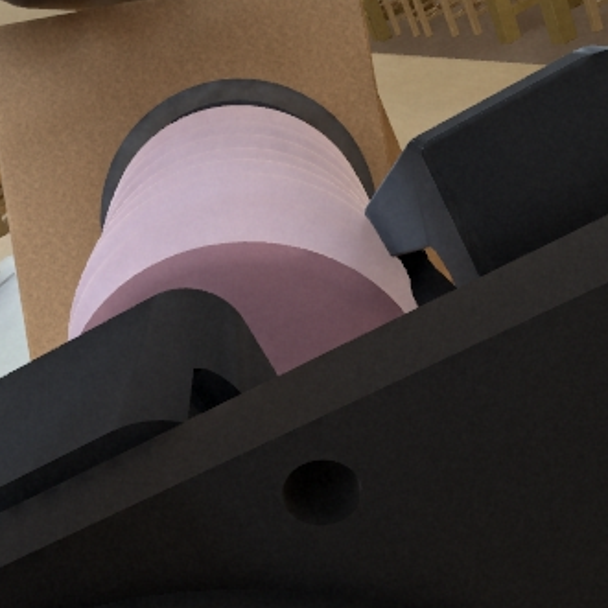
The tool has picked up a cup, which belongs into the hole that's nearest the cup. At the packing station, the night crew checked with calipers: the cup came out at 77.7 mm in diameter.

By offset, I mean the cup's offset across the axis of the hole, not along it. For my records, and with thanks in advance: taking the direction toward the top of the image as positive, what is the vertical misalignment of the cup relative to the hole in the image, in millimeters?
-8.4 mm
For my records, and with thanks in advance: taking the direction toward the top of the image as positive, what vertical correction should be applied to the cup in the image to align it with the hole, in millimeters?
+8.4 mm
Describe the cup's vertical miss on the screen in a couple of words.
Too far down
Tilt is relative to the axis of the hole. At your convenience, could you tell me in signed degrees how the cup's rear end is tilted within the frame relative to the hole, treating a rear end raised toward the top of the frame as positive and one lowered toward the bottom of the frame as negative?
-22°
